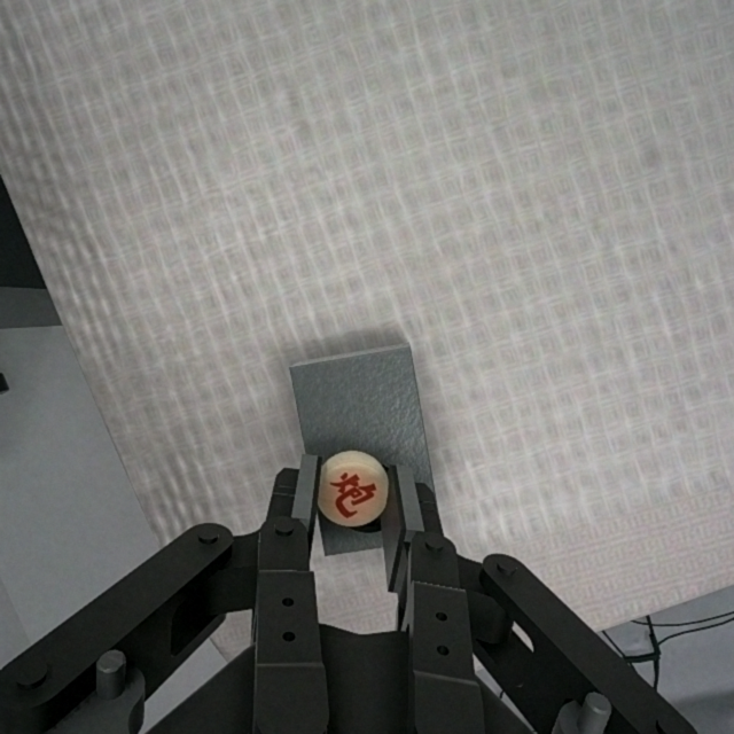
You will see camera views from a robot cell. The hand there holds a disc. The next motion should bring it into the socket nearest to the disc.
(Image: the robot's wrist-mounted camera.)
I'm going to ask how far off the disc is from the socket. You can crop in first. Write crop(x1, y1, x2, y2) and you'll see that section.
crop(260, 390, 470, 600)
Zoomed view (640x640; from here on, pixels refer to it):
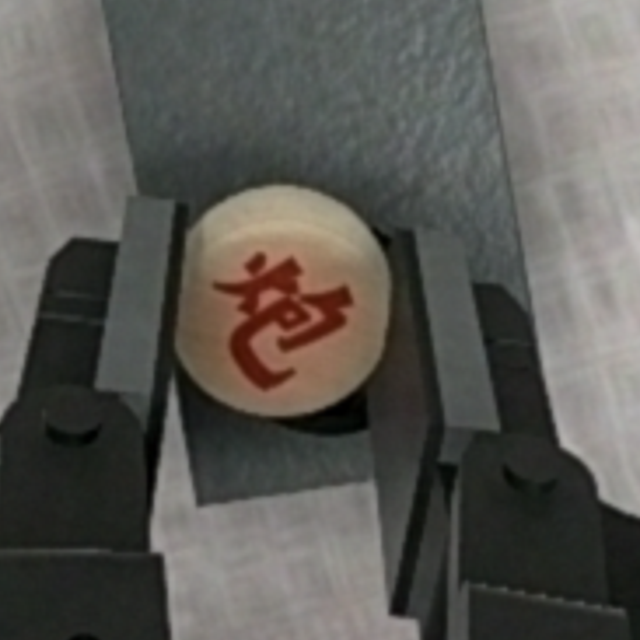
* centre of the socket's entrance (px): x=327, y=327
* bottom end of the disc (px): x=279, y=276
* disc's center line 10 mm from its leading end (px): x=281, y=321
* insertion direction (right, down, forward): [0.05, -0.10, 0.99]
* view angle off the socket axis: 18°
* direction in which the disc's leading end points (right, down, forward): [-0.04, -0.30, 0.95]
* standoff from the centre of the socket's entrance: 7.0 mm
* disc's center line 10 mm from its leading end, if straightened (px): x=272, y=303
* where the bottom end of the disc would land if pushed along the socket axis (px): x=283, y=259
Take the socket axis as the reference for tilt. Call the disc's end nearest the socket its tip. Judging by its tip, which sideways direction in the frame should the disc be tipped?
Right
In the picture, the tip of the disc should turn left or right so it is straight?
right
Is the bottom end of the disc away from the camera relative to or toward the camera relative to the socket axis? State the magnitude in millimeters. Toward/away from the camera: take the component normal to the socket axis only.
toward, 6.9 mm
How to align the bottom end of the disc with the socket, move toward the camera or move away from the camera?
away
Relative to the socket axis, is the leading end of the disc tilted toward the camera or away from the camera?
toward
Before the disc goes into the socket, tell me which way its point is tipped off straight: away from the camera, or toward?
Toward
